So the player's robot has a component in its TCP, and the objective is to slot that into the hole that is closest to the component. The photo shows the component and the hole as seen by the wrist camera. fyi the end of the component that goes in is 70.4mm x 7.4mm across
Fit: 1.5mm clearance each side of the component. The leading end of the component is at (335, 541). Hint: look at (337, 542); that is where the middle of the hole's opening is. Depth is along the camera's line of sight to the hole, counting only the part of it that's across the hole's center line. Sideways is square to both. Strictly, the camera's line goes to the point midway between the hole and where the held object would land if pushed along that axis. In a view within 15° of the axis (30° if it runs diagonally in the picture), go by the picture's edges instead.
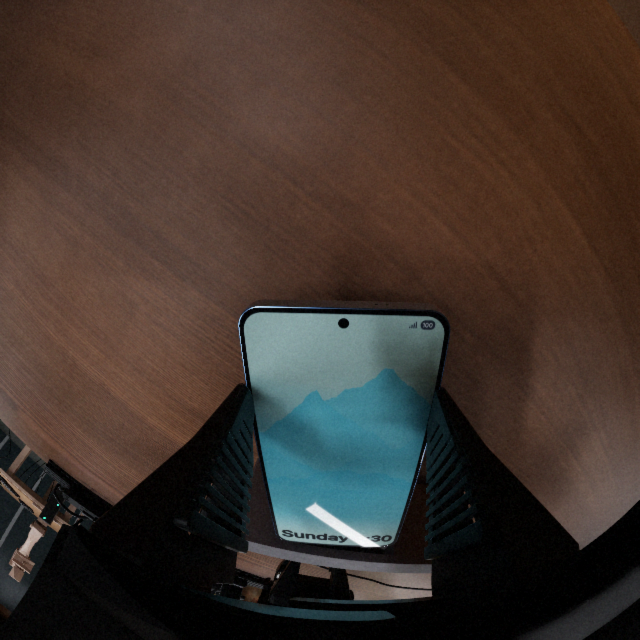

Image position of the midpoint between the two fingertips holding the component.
(342, 396)
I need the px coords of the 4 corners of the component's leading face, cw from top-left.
(284, 531), (388, 537), (388, 547), (282, 541)
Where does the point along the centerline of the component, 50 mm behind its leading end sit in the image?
(338, 495)
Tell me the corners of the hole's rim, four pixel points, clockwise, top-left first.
(280, 524), (394, 540), (393, 554), (277, 538)
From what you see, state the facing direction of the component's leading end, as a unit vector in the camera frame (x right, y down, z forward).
[0.01, 0.93, 0.37]
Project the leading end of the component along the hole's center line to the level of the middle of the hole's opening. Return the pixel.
(333, 544)
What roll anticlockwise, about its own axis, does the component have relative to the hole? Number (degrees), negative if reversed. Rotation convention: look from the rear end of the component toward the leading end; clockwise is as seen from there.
2
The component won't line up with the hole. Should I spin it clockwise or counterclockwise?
Spin it 2° clockwise.
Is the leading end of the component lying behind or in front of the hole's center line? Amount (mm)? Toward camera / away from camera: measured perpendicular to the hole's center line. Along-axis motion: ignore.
in front, 3.0 mm
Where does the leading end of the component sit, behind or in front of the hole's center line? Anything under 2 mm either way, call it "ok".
in front
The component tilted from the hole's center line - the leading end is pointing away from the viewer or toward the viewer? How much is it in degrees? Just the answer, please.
toward, 5°
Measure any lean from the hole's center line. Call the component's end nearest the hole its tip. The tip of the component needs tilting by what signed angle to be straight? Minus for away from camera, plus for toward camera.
-5°
